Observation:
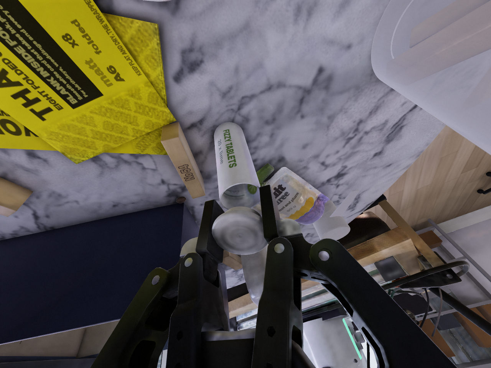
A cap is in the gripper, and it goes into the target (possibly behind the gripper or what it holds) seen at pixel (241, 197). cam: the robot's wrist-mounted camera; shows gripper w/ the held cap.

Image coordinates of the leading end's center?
(242, 223)
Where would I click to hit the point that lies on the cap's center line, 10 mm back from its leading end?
(240, 234)
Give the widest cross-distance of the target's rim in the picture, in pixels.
41
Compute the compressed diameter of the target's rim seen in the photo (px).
26
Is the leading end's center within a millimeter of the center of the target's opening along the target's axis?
No
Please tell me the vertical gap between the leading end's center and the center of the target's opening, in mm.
16.4
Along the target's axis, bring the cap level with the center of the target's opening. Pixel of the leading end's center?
(238, 203)
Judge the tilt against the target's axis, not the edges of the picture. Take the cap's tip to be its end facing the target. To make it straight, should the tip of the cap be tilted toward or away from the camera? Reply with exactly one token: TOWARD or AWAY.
TOWARD
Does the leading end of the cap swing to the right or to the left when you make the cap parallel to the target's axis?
Left
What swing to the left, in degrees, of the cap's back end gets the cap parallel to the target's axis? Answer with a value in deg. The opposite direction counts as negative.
-13
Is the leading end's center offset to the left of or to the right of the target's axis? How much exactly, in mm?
2.6 mm left
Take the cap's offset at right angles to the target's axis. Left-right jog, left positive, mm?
-2.6 mm
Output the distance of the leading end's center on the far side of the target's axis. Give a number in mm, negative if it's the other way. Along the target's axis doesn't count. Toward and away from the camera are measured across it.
5.4
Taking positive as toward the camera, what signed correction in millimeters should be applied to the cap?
+5.4 mm
